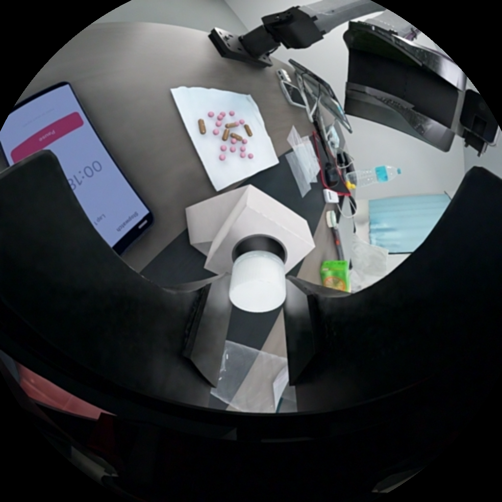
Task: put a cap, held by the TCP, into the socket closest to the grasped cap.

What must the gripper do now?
Shift the cap 3 mm toward the camera. Then guide it straight in.

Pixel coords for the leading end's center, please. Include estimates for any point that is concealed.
x=258, y=270

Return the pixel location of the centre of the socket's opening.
x=259, y=257

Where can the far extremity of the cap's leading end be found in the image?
x=257, y=286

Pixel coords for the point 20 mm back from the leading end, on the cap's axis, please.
x=257, y=297

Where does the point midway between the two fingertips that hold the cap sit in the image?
x=257, y=273

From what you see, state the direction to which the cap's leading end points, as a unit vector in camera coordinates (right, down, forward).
[0.06, -0.66, 0.75]

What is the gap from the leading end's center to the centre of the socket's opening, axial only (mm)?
8 mm

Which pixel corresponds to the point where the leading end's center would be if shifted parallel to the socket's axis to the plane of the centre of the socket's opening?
x=258, y=261
